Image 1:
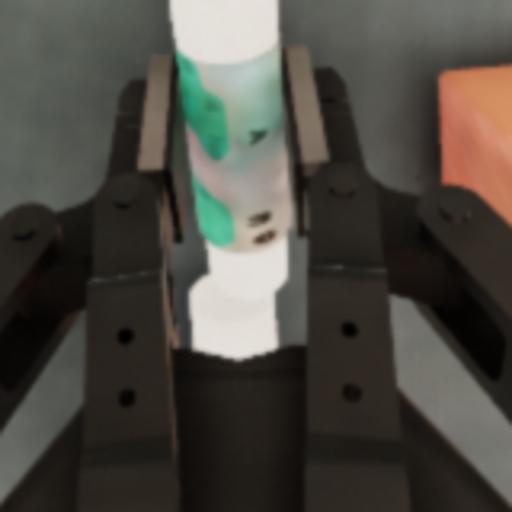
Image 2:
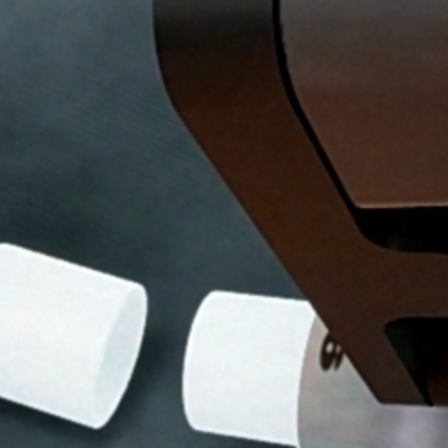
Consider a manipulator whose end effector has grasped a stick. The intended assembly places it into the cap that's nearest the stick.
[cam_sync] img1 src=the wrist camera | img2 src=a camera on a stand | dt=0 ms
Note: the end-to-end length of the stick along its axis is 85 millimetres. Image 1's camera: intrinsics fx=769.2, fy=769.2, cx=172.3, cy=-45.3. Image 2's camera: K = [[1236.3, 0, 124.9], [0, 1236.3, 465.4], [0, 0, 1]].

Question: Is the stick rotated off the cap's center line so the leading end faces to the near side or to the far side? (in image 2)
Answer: far side
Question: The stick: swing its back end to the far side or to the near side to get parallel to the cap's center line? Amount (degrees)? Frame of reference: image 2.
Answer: far side, 8.6 degrees
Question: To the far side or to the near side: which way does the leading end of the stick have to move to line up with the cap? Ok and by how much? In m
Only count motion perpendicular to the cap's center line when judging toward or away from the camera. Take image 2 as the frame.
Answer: far side, 0.0119 m
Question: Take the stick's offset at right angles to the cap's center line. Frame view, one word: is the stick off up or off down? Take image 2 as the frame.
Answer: up
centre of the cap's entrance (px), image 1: (231,294)
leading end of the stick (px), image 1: (249,268)
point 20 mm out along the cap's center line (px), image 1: (226,229)
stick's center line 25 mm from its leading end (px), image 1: (241,193)
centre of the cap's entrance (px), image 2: (119,357)
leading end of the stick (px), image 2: (207,360)
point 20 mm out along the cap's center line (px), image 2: (239,396)
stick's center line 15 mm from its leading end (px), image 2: (307,374)
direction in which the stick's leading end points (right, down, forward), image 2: [-0.92, -0.16, 0.36]
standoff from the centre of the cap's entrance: 0.0155 m
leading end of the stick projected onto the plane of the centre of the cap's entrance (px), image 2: (108,329)
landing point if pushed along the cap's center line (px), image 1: (252,320)
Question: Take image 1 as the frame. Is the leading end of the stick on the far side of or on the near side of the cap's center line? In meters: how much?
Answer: near side, 0.0113 m
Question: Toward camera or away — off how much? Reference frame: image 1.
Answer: 11.3 mm toward the camera.
